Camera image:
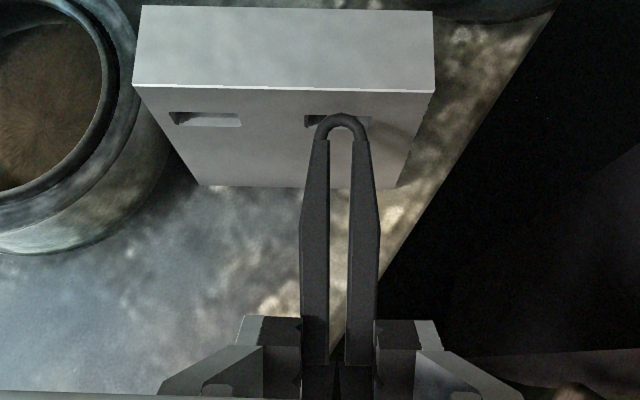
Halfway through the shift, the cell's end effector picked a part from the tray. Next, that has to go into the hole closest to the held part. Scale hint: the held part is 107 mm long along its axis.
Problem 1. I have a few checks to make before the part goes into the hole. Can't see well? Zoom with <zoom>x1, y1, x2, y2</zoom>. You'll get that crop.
<zoom>180, 0, 570, 390</zoom>
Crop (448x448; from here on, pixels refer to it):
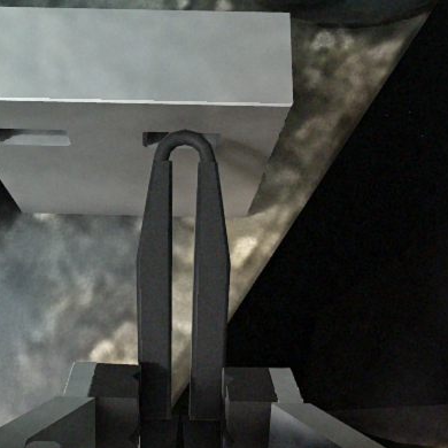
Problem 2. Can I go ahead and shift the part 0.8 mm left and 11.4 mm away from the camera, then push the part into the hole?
Yes. It's already straight, so go ahead.
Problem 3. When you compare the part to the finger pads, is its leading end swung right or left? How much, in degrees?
0 deg
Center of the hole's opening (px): (181, 140)
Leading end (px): (185, 129)
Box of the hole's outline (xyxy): [141, 131, 223, 149]
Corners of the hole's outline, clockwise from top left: (141, 131), (223, 133), (219, 149), (143, 147)
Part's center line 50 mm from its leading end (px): (181, 329)
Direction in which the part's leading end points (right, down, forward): [0.03, -0.96, 0.28]
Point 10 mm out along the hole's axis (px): (181, 175)
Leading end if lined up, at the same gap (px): (181, 148)
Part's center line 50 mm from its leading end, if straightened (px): (182, 329)
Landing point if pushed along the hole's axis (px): (185, 122)
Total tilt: 0 deg
